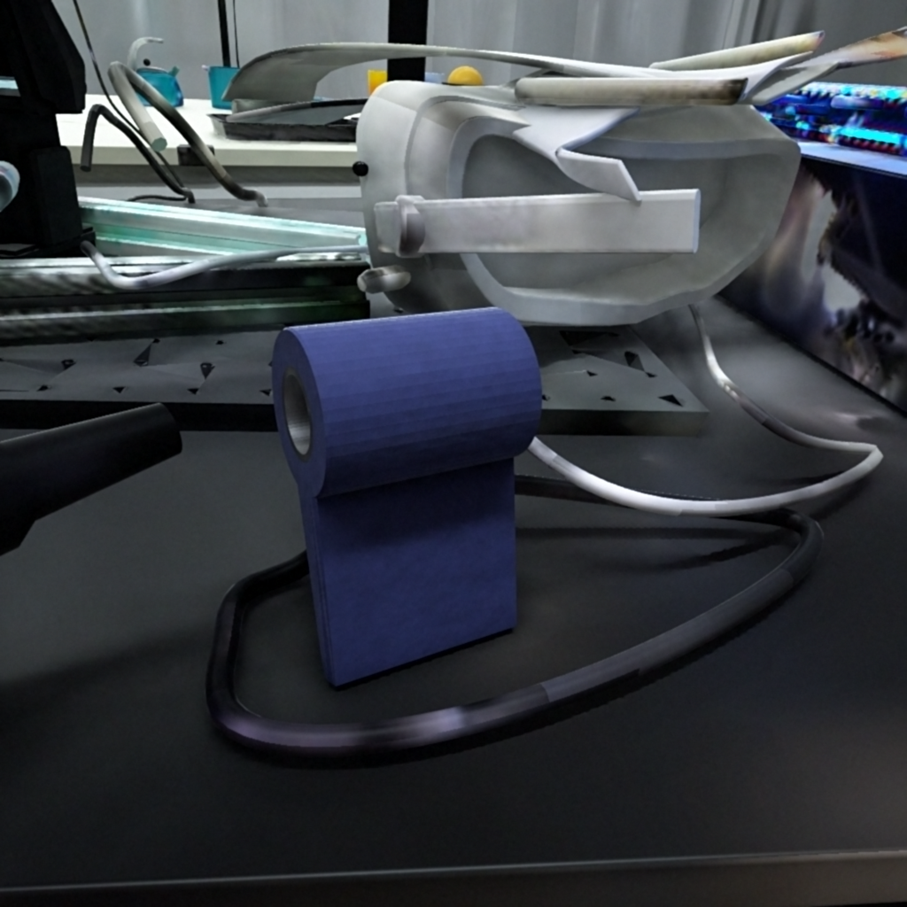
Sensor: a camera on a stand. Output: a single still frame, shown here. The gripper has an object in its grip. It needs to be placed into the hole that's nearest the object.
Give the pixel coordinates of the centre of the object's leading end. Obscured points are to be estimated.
(169, 428)

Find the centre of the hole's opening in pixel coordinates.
(296, 414)

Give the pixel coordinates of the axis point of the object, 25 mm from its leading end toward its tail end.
(25, 481)

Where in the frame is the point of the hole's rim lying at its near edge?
(308, 413)

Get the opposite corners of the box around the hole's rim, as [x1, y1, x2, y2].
[284, 374, 309, 454]

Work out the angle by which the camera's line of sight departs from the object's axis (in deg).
73 deg

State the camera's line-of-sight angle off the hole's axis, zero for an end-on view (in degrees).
74 deg

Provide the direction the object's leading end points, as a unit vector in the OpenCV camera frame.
[0.72, -0.37, 0.59]

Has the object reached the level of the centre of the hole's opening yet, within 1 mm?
No

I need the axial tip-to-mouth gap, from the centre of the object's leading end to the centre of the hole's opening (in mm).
23 mm

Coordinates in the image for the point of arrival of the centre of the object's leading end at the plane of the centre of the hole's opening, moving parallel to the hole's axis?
(291, 410)

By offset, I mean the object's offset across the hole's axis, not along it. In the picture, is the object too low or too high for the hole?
It's too high in the picture.

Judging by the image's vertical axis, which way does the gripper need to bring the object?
Down

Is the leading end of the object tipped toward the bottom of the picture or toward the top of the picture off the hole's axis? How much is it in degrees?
Up, 12 deg

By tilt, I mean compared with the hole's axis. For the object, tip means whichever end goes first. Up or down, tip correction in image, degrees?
Down 12°

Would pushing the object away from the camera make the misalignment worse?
Yes

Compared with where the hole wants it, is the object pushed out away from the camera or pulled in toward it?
Pushed out

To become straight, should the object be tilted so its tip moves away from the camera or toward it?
It should be tilted so its tip moves toward the camera.
